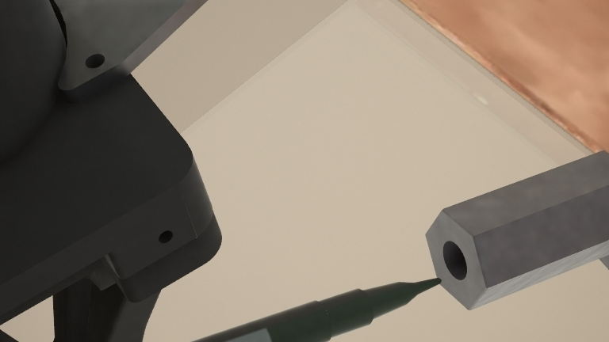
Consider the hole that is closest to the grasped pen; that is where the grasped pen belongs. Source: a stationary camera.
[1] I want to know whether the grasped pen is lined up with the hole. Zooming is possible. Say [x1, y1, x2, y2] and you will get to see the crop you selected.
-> [320, 132, 530, 342]
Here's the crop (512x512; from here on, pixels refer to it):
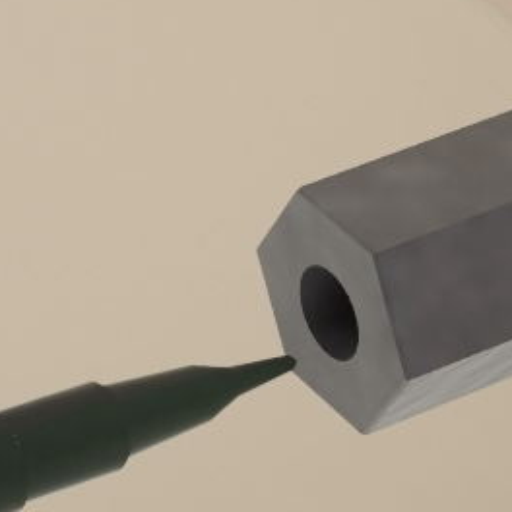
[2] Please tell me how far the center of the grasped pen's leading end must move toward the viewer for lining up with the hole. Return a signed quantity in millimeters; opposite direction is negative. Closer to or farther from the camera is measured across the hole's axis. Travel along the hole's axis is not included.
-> -2.5
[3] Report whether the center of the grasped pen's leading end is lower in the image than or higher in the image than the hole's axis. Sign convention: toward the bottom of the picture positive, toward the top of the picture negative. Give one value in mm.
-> 3.2
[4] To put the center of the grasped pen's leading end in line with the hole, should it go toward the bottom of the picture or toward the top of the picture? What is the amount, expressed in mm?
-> 3.2 mm up
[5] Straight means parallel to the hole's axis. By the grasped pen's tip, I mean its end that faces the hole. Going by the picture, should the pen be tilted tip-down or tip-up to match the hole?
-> tip-up
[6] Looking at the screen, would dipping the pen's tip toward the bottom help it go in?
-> No
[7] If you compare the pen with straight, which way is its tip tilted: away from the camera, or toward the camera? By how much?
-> Away from the camera, 2 degrees
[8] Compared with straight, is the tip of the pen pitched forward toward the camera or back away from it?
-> The tip is pitched back away from the camera.
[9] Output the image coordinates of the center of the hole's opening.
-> [328, 313]
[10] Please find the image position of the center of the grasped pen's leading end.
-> [298, 359]
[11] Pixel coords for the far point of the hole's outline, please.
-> [306, 322]
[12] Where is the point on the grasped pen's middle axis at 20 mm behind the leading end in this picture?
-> [128, 417]
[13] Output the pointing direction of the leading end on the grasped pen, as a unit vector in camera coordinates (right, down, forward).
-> [0.86, -0.25, 0.44]
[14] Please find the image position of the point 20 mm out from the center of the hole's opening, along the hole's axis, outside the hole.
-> [162, 377]
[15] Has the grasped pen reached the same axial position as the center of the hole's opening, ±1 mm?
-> no
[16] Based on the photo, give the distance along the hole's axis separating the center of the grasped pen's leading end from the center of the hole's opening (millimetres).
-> 6.6
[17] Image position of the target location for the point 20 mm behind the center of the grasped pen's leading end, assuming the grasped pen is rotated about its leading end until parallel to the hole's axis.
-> [128, 425]
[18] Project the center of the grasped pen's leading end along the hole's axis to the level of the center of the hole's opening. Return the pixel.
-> [352, 338]
